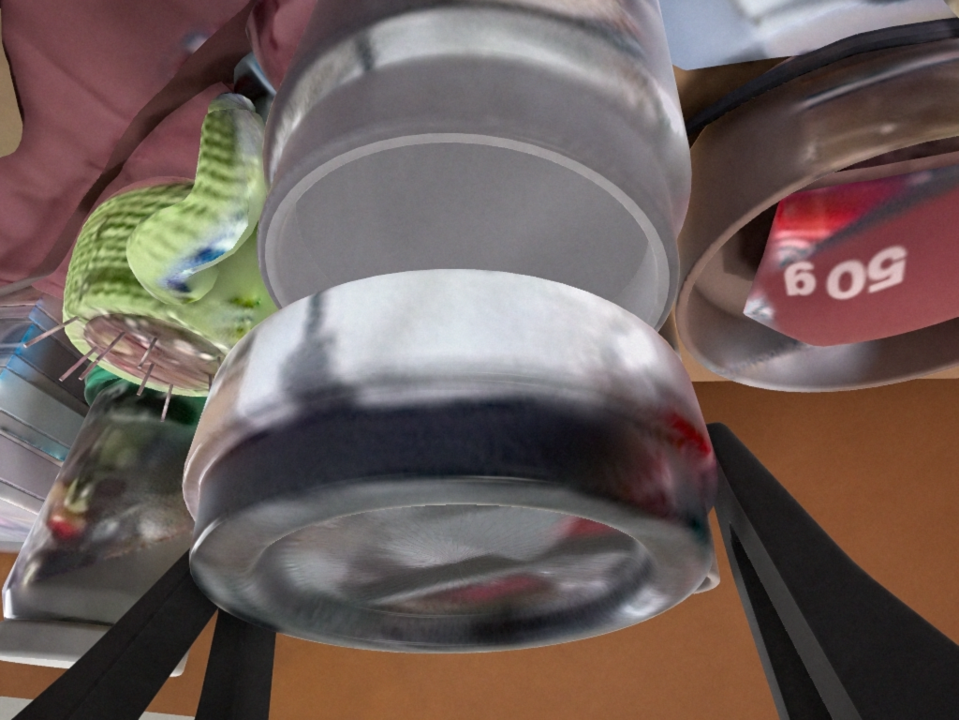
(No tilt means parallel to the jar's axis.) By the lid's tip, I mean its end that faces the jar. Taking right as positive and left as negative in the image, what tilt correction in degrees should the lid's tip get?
4.7°

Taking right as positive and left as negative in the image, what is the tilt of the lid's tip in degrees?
-4.7°

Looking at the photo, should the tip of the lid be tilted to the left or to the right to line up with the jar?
To the right.

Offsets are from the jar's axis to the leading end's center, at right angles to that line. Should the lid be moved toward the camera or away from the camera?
toward the camera

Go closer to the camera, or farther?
Closer.

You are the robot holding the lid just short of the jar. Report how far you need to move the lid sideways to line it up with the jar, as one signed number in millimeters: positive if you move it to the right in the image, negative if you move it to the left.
-0.7 mm

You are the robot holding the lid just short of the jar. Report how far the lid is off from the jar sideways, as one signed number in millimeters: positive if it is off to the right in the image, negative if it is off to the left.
+0.7 mm

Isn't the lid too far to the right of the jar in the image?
Yes

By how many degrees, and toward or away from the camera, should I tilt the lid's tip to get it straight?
7.1 degrees, toward the camera.

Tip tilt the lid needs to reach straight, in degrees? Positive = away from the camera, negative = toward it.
-7.1°
